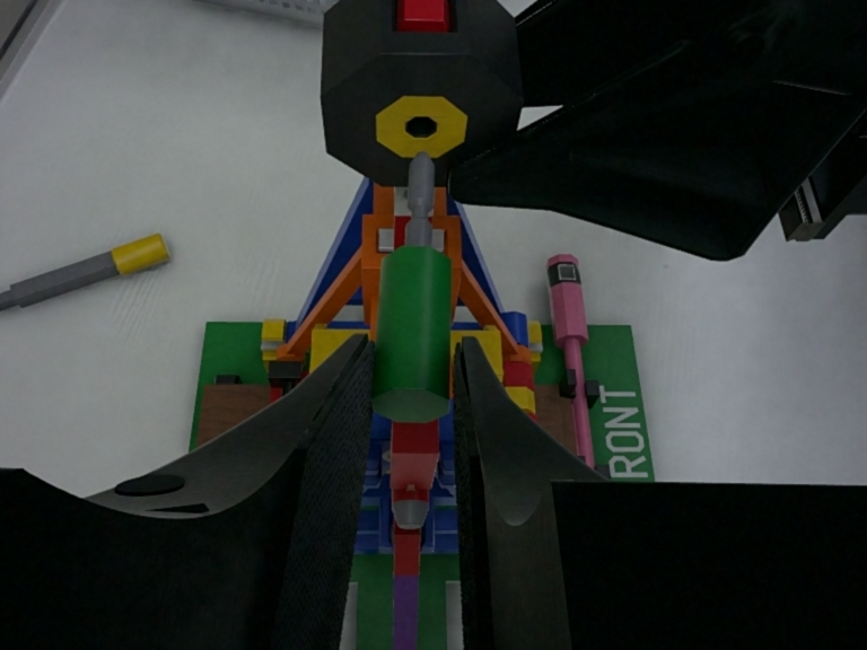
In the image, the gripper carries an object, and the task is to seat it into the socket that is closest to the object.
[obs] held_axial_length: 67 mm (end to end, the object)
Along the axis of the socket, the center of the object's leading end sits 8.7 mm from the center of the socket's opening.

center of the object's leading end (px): (422, 154)
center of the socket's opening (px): (421, 128)
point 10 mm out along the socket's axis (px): (422, 160)
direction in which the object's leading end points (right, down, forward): [0.03, -0.85, 0.53]
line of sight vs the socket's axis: 49°
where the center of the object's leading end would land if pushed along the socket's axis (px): (421, 126)
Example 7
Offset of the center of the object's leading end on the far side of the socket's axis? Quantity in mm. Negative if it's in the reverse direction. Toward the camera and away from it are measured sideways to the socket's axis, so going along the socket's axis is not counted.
-0.5
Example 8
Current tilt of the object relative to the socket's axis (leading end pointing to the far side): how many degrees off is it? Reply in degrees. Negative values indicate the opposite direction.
6
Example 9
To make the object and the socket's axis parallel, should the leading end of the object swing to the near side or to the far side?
near side
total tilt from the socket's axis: 7°
